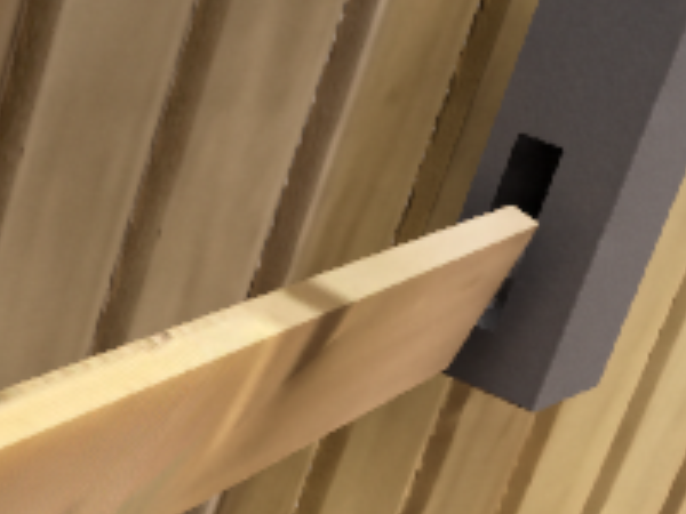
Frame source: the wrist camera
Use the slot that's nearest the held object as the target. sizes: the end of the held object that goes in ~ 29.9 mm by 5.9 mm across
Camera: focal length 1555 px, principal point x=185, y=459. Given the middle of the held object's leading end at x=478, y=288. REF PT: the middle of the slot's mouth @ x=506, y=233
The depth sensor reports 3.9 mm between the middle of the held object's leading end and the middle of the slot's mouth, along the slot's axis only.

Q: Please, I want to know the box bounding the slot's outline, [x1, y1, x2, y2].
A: [450, 132, 564, 332]
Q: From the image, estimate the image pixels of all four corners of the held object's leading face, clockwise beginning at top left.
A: x=510, y=203, x=539, y=224, x=448, y=369, x=421, y=349
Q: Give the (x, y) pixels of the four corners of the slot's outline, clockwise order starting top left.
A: x=518, y=132, x=564, y=148, x=493, y=332, x=450, y=314
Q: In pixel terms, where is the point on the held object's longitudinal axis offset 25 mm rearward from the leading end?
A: x=413, y=318
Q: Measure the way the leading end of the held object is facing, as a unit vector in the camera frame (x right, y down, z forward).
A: [0.55, -0.27, 0.79]
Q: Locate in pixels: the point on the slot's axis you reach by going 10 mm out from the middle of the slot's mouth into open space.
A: x=486, y=235
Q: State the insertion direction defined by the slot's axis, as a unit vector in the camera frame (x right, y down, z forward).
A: [0.49, -0.15, 0.86]
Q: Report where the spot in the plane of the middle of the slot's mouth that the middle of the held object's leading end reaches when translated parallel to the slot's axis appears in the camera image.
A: x=486, y=287
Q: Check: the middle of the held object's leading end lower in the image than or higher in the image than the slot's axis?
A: lower
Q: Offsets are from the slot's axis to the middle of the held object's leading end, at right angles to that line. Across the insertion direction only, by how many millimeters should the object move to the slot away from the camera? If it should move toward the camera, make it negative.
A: -4.3 mm
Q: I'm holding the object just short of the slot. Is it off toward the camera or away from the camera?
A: It's off away from the camera.
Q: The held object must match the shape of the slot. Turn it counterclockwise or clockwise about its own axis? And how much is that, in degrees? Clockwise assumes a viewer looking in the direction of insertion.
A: 14° counterclockwise
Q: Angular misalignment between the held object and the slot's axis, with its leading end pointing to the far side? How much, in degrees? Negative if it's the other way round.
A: -5
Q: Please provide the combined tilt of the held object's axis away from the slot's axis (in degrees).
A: 9
